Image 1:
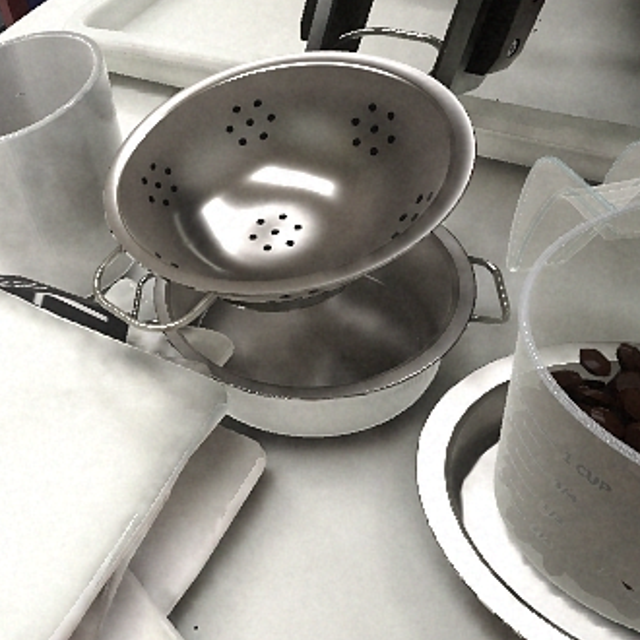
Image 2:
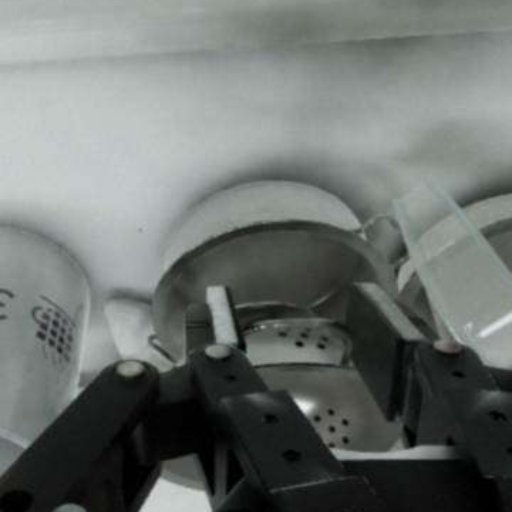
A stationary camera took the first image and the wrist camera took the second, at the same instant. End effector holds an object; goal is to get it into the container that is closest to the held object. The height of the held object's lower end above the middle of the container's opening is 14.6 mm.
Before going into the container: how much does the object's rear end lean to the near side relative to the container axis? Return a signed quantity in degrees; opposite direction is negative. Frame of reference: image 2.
-6

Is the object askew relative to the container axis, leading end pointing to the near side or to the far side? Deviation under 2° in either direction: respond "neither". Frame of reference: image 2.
Near side

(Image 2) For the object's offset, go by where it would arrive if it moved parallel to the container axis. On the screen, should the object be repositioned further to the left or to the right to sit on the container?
It should be repositioned further to the right.
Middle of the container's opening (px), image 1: (298, 279)
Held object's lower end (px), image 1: (276, 245)
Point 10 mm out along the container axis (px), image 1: (297, 260)
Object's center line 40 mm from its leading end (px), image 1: (265, 161)
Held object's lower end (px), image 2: (258, 345)
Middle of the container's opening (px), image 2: (272, 316)
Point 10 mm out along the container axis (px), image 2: (275, 334)
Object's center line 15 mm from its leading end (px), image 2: (263, 378)
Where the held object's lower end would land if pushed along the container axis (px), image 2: (254, 318)
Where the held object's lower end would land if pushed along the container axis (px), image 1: (278, 273)

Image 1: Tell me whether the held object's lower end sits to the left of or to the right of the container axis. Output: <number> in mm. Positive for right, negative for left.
-6

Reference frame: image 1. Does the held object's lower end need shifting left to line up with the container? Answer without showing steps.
No
